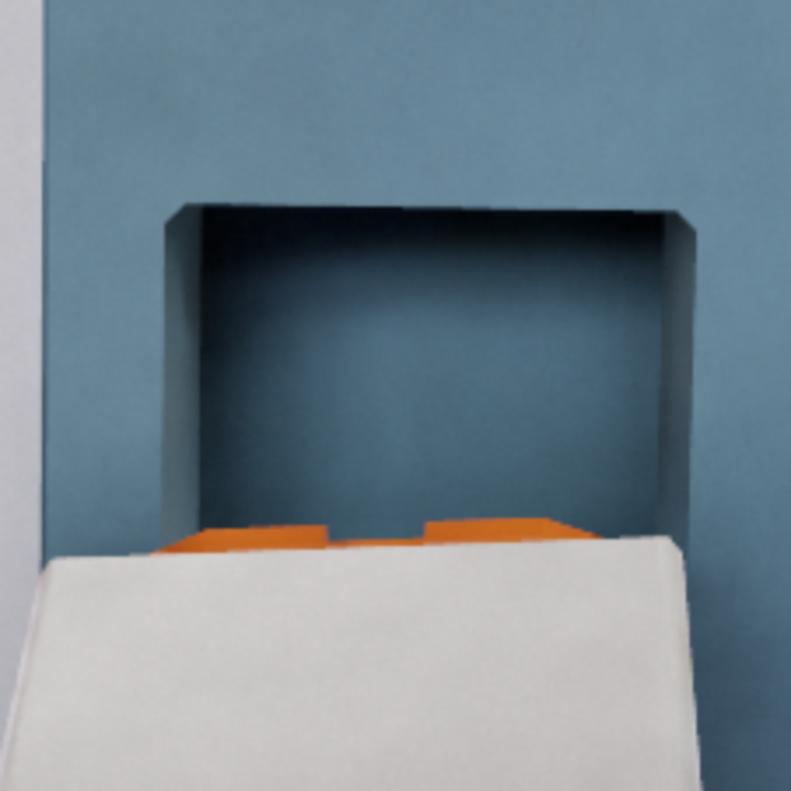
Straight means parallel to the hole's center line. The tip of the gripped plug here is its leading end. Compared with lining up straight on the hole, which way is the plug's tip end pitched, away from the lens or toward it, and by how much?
Toward the lens, 26°
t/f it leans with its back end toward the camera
false
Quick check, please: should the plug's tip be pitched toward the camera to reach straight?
No
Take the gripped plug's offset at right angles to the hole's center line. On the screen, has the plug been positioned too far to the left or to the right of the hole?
It has been positioned too far to the left.
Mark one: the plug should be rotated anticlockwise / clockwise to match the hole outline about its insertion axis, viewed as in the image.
clockwise
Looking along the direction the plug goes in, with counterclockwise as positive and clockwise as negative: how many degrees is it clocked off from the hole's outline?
4°
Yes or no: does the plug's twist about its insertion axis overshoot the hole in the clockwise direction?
No
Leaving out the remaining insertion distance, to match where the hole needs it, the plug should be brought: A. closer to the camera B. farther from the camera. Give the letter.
A
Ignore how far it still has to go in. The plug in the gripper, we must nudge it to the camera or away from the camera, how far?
To the camera, 3.7 mm.
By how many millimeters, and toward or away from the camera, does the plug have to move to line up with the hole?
3.7 mm toward the camera.
